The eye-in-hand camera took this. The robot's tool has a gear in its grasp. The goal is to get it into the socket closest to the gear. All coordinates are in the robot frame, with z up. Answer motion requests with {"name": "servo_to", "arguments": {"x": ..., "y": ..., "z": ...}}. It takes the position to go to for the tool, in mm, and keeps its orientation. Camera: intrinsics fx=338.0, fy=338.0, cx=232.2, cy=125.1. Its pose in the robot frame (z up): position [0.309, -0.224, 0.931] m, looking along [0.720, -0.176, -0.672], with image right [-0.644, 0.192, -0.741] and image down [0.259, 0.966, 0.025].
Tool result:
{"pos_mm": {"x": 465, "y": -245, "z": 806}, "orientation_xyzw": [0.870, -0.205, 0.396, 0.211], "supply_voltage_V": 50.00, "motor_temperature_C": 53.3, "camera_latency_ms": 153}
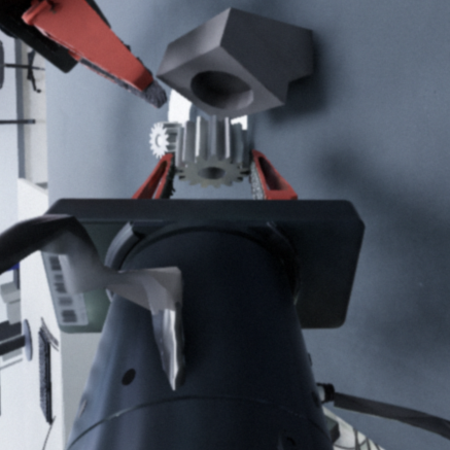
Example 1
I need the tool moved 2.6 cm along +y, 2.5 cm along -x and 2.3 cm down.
{"name": "servo_to", "arguments": {"x": 440, "y": -219, "z": 783}}
